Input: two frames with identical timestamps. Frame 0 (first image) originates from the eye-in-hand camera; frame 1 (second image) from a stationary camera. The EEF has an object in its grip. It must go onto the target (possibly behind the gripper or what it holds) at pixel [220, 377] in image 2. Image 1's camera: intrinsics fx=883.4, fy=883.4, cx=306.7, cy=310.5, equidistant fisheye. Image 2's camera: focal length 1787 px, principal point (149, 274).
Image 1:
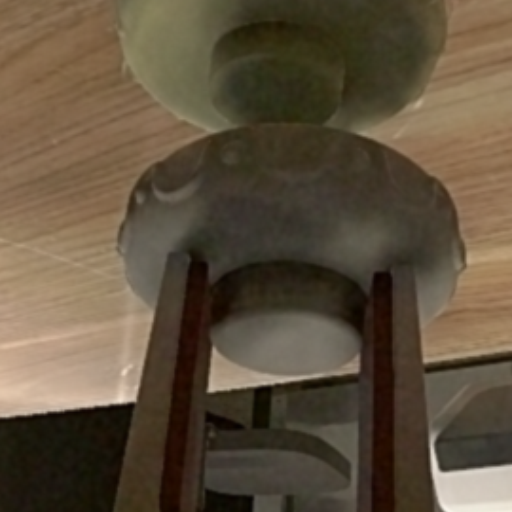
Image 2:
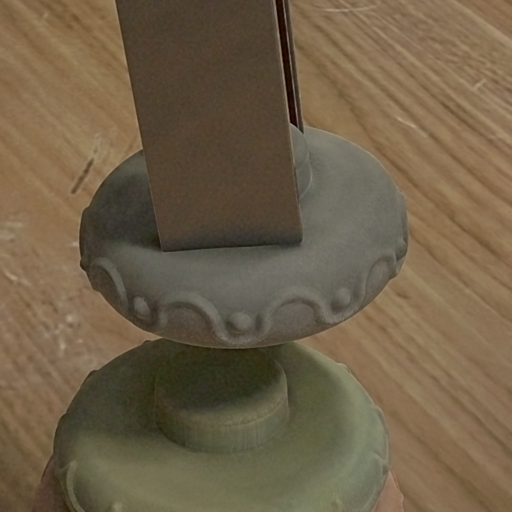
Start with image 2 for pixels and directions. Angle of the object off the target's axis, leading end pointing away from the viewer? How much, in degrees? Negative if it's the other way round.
0

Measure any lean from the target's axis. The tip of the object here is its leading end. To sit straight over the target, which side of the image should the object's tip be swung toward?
Left

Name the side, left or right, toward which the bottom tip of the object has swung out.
right

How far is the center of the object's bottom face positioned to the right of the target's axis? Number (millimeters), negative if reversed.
4.9

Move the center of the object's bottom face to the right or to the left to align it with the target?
left

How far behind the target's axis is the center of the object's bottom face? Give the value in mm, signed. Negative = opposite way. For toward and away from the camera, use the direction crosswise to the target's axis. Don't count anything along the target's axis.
5.0

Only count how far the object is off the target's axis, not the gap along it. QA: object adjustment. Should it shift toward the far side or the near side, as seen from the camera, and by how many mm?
Near side, 5.0 mm
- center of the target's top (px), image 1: (273, 100)
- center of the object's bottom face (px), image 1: (293, 215)
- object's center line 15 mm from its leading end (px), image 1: (289, 286)
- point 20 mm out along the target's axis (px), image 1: (266, 188)
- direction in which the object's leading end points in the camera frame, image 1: [0.04, -0.88, 0.48]
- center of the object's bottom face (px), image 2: (246, 266)
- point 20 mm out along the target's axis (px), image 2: (220, 293)
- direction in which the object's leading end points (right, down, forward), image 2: [0.10, 0.82, 0.56]
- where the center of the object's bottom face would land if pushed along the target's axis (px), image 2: (246, 361)
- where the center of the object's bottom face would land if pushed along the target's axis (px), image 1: (299, 116)

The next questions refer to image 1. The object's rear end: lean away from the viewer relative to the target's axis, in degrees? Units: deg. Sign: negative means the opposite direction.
-4

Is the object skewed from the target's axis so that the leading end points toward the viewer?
no
